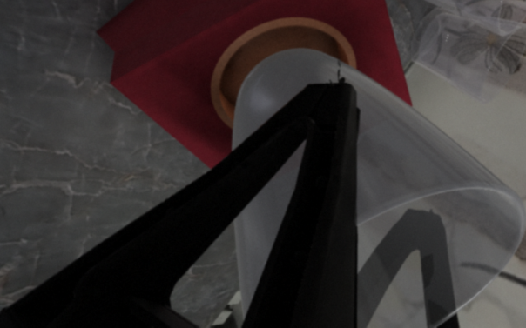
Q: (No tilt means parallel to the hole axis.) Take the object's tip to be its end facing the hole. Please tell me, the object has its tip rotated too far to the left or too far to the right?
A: Too far to the left.
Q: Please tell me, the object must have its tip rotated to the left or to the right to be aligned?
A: To the right.
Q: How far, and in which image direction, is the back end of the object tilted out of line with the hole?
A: 3° to the right
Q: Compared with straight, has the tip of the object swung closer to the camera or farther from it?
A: farther
